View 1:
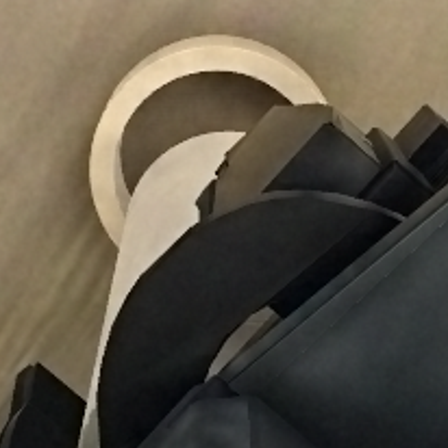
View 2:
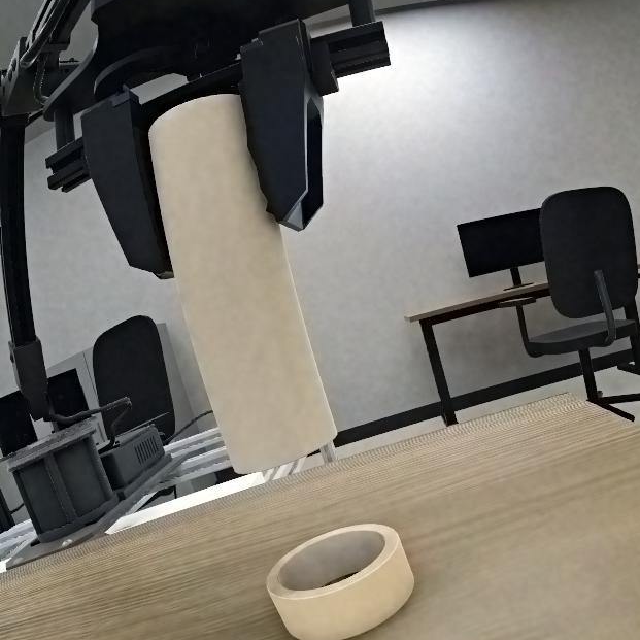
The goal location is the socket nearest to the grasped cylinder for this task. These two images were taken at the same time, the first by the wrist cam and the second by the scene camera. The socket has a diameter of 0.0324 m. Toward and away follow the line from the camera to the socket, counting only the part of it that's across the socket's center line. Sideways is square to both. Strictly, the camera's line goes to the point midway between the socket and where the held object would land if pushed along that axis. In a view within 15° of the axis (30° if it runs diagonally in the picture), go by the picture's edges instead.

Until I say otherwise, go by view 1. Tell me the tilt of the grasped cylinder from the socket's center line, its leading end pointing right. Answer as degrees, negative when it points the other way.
-1

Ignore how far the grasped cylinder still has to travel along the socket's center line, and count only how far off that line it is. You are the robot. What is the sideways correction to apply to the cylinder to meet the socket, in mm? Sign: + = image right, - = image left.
-2 mm

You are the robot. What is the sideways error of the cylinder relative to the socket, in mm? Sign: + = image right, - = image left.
+2 mm

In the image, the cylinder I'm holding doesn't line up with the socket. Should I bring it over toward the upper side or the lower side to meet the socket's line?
upper

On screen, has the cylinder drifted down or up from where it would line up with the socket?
Down

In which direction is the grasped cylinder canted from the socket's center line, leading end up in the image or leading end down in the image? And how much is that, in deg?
0°
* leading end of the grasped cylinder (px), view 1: [228, 232]
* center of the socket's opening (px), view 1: [216, 171]
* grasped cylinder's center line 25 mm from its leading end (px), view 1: [230, 280]
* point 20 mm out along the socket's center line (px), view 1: [215, 198]
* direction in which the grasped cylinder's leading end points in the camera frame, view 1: [0.00, -0.13, 0.99]
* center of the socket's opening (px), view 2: [330, 557]
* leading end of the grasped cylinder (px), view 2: [285, 451]
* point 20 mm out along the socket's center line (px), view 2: [305, 493]
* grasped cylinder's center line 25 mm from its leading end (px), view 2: [255, 358]
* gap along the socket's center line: 33 mm
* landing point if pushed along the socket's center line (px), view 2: [328, 562]
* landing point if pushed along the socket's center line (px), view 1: [228, 183]

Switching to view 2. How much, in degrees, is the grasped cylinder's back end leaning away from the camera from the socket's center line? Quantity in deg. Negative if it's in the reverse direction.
-1

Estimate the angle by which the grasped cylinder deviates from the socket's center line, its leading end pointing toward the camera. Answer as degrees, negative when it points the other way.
-1

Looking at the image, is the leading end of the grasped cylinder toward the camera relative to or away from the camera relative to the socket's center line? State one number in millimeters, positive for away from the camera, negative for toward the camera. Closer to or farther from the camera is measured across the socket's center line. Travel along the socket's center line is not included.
-3

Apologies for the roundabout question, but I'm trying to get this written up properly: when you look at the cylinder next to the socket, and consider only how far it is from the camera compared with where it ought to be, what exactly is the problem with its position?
It's too close to the camera
